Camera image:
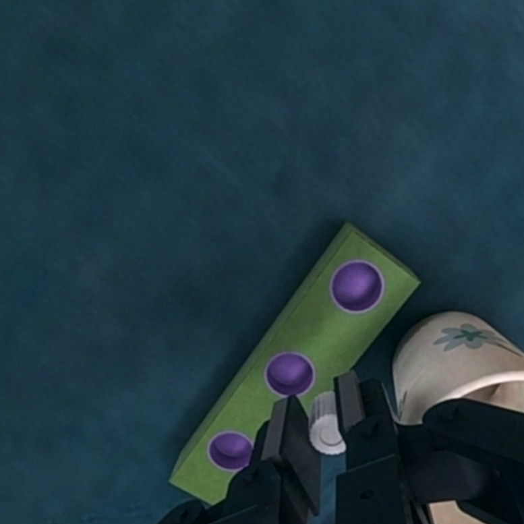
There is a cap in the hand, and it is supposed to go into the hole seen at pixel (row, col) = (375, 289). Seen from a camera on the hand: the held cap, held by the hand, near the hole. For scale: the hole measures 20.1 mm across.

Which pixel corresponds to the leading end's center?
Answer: (331, 410)
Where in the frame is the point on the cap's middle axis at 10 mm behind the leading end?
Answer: (331, 423)
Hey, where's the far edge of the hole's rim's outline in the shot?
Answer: (290, 395)
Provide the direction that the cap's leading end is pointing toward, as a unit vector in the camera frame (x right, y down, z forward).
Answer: [-0.01, -0.35, 0.94]
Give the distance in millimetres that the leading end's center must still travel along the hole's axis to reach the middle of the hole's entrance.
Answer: 47 mm
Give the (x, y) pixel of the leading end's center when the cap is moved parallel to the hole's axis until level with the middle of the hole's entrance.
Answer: (326, 357)
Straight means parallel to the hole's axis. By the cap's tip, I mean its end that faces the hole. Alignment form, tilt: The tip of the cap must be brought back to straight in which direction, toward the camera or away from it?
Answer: The tip must be brought back 3.8° toward the camera.
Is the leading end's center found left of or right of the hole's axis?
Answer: right
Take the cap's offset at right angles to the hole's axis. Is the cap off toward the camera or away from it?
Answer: toward
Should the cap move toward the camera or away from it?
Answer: away
